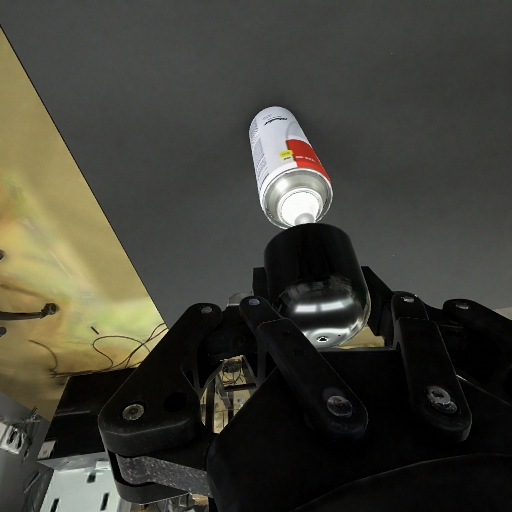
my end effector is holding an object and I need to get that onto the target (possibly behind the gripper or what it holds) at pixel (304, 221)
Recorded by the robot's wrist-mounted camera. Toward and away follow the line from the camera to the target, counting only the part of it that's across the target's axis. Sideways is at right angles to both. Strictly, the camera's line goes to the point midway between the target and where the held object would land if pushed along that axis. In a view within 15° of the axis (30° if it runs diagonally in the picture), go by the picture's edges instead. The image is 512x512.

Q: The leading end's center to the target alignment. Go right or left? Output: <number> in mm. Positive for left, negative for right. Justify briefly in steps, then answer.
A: Leading end at [307, 256], target at [304, 221]
Gap along the axis ≈ 28.5 mm
Pushed straight on, it lands at [298, 227]
Its miss has a component of 7.5 px left
Scale that way ≈ 1.55 px/mm
Offset = 7.5 / 1.55 = 4.8 mm
=> -4.8
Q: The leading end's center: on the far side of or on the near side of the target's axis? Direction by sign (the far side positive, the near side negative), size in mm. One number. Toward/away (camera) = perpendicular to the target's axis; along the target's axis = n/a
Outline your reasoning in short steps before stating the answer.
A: Leading end at [307, 256], target at [304, 221]
Gap along the axis ≈ 28.5 mm
Pushed straight on, it lands at [298, 227]
Its miss has a component of 4.3 px to the far side
Scale that way ≈ 1.2 px/mm
Offset = 4.3 / 1.2 = 3.6 mm
=> +3.6
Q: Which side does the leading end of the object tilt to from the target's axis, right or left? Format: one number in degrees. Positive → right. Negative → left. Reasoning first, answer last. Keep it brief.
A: Leading end at [307, 256]
50 mm back along its center line: [321, 334]
If it were straight, that would be at [330, 328]
The difference has a component of 9.7 px left
At about 2.16 px/mm, that's 9.7 / 2.16 = 4.5 mm
Its tail end leans asin(4.5 / 50) = 5° that way, so its leading end points right
=> +5
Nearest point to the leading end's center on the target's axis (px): [314, 249]
